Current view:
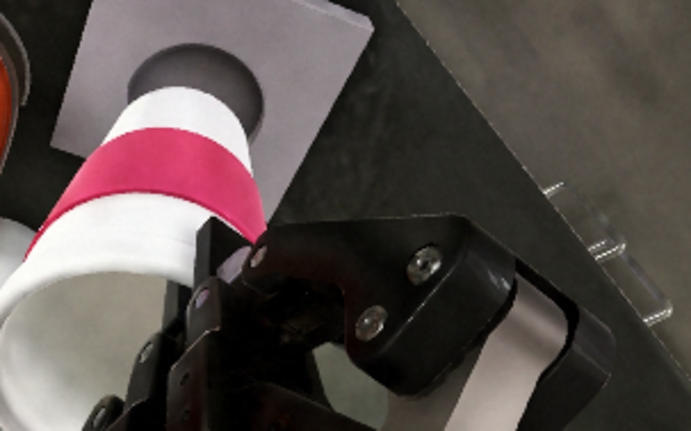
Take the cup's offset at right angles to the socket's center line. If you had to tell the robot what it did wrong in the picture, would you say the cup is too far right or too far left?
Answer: I'd say it's too far left.
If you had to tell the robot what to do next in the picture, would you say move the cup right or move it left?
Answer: I'd say move it right.
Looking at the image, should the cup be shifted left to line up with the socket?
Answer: No
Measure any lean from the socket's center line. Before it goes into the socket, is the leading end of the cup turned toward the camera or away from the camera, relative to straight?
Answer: away
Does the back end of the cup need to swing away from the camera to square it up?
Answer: Yes
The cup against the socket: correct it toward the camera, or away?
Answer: toward the camera
